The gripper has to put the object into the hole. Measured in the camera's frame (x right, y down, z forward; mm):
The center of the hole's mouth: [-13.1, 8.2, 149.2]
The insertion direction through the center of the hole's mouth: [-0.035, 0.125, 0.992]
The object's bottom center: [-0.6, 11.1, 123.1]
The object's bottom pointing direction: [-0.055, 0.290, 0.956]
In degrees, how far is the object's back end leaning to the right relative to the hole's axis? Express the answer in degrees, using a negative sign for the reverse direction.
1
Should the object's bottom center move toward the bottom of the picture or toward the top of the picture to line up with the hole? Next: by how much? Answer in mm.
6 mm up
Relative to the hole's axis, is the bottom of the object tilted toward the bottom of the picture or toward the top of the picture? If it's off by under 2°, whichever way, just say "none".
down
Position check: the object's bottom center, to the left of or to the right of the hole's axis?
right
